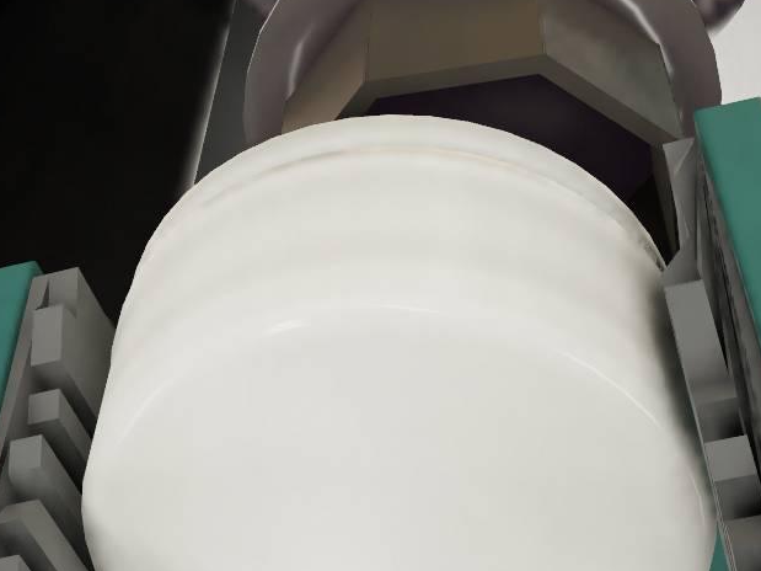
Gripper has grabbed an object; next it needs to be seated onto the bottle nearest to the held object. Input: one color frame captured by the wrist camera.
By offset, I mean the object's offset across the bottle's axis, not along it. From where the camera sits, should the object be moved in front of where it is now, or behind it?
in front
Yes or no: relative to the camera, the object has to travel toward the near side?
Yes
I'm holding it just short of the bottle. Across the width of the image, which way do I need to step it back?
To the right.
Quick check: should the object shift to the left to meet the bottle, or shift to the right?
It should shift to the right.
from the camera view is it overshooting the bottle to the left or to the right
to the left
